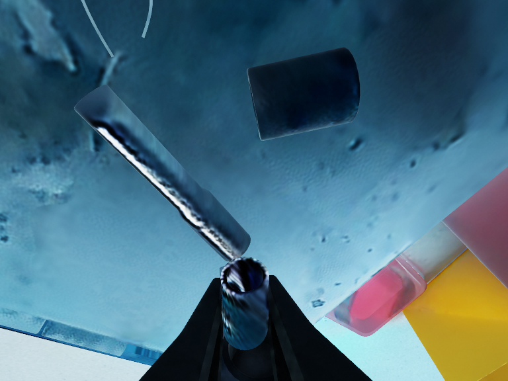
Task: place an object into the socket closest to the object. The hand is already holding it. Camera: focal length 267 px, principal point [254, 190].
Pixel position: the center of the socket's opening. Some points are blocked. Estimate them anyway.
[258, 345]
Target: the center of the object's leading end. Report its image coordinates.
[245, 326]
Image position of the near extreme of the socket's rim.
[258, 378]
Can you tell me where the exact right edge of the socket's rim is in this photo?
[288, 345]
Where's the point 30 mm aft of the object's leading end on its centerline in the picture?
[244, 279]
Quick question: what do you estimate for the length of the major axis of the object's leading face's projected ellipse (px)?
45 px
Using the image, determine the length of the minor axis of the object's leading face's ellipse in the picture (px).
43 px
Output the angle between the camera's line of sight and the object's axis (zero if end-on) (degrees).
29 degrees
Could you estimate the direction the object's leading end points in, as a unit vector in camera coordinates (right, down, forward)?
[-0.01, 0.83, 0.56]
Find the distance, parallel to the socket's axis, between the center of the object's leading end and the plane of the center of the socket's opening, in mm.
3.0 mm
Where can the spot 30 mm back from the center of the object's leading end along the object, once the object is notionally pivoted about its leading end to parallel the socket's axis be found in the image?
[244, 274]
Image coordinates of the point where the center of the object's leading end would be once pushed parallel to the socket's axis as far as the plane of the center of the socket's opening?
[245, 331]
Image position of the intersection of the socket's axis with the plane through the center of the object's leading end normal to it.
[258, 340]
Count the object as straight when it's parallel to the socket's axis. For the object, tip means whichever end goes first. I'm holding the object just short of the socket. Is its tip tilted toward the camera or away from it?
Away from the camera.
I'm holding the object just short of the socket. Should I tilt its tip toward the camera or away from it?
Toward the camera.
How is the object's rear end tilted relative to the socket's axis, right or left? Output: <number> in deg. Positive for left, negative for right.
0
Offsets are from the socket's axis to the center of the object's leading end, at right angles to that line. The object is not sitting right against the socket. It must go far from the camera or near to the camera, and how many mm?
Near to the camera, by 5.7 mm.
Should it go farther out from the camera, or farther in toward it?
Farther in toward the camera, 5.7 mm.
